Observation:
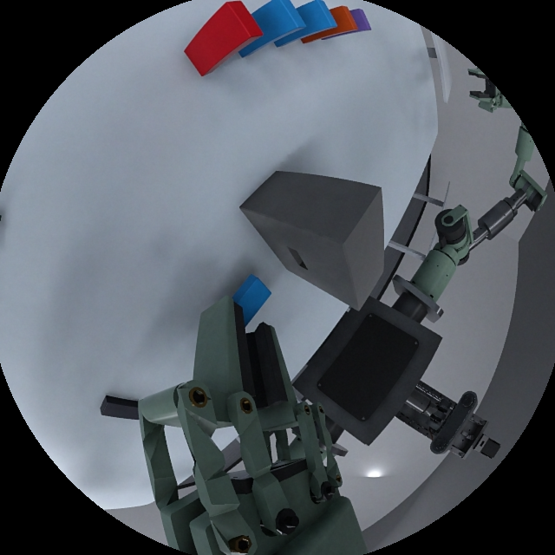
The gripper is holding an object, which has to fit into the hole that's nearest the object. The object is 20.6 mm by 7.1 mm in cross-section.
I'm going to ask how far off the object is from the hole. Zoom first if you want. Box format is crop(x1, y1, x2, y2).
crop(230, 200, 340, 310)
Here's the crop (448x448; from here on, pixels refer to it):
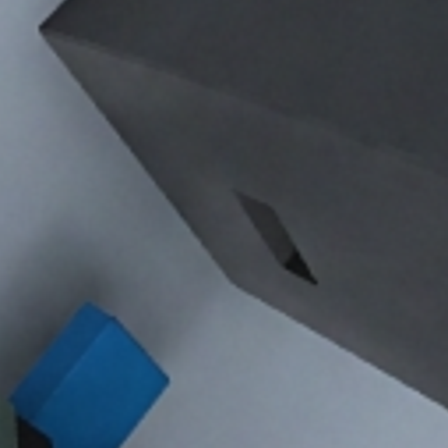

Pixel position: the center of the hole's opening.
[276, 239]

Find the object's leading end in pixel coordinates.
[131, 341]

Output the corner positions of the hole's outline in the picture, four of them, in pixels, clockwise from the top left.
[229, 186], [272, 207], [319, 287], [280, 266]

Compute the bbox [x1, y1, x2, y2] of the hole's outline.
[229, 186, 319, 287]

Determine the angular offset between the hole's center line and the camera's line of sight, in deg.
74°

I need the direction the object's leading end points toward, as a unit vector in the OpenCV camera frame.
[0.60, -0.77, 0.21]

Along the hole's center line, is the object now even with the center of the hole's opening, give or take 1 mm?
No

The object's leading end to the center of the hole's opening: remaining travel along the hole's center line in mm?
25 mm

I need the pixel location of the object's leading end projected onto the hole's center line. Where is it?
[173, 371]

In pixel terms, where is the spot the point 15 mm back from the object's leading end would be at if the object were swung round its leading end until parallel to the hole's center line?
[71, 417]

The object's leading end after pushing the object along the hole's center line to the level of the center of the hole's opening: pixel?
[231, 217]

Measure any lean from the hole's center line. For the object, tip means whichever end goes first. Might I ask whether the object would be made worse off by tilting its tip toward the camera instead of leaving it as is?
No

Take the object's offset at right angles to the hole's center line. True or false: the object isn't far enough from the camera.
False

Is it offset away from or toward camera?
Away
